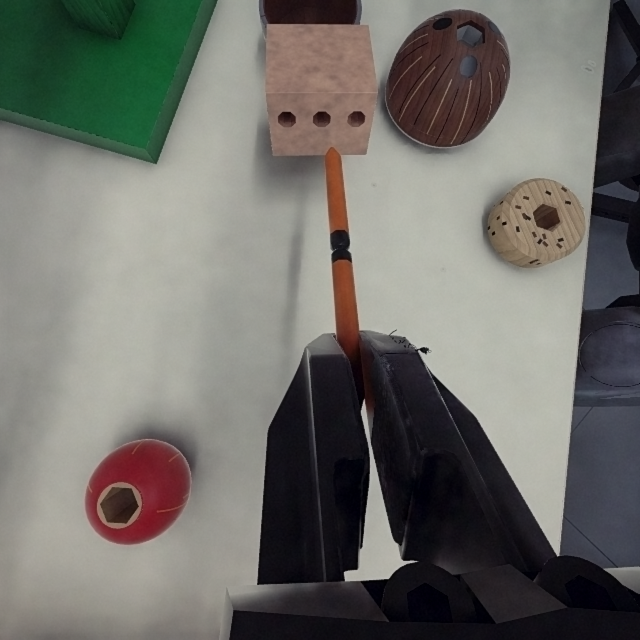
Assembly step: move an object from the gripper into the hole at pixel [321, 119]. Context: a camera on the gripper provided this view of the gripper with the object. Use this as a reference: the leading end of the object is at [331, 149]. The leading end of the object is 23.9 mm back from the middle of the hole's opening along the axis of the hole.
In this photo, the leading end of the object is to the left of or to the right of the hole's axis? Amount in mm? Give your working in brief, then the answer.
Leading end at [331, 149], hole at [321, 119]
Gap along the axis ≈ 23.9 mm
Pushed straight in, it lands at [329, 108]
Its miss has a component of 8.0 px to the right
Scale that way ≈ 2.27 px/mm
Offset = 8.0 / 2.27 = 3.5 mm
So: 3.5 mm right
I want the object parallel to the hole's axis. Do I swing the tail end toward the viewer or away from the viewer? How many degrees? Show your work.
Leading end at [331, 149]
50 mm back along its center line: [339, 239]
If it were straight, that would be at [339, 255]
The difference has a component of 13.3 px toward the viewer
At about 1.58 px/mm, that's 13.3 / 1.58 = 8.4 mm
Its tail end leans asin(8.4 / 50) = 10° that way, so its leading end points away from the viewer
So: 10° away
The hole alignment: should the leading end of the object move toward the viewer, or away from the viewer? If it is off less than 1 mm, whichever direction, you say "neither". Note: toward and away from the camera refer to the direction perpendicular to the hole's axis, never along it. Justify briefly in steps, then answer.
Leading end at [331, 149], hole at [321, 119]
Gap along the axis ≈ 23.9 mm
Pushed straight in, it lands at [329, 108]
Its miss has a component of 10.4 px toward the viewer
Scale that way ≈ 2.04 px/mm
Offset = 10.4 / 2.04 = 5.1 mm
So: away
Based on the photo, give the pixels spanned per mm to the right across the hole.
2.2
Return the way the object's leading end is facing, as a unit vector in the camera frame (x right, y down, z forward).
[-0.03, -0.85, 0.52]
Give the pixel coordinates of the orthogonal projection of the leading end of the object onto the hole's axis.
[324, 160]
